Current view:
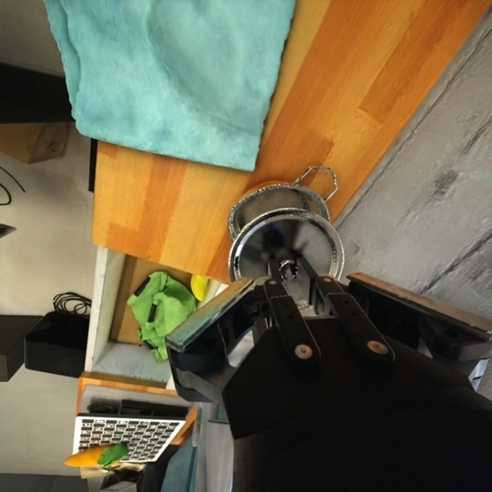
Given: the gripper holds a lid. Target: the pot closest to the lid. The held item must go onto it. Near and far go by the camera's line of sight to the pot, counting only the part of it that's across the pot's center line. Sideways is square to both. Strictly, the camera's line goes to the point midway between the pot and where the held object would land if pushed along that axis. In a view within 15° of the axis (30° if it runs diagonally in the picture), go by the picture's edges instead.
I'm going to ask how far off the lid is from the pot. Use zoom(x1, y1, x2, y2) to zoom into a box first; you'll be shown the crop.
zoom(180, 90, 420, 330)
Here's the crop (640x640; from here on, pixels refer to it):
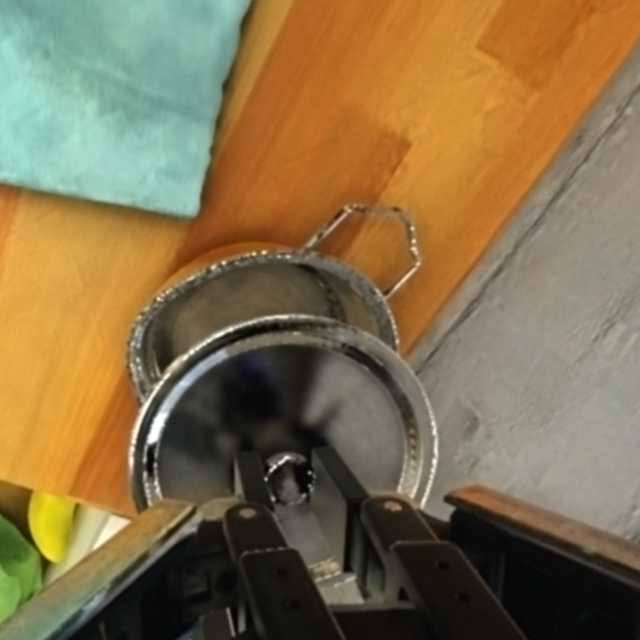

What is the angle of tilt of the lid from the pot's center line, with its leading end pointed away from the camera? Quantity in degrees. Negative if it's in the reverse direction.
+13.4

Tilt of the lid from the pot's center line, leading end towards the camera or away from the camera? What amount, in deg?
away, 13.4°
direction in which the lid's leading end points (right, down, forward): [-0.01, -0.32, 0.95]
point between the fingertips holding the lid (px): (282, 475)
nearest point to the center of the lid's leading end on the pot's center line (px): (284, 435)
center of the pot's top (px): (262, 380)
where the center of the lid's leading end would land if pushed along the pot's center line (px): (259, 406)
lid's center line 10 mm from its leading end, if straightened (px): (287, 484)
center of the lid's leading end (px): (280, 465)
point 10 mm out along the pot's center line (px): (267, 393)

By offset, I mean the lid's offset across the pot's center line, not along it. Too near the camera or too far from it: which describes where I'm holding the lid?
Too far from it.
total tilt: 13.7°
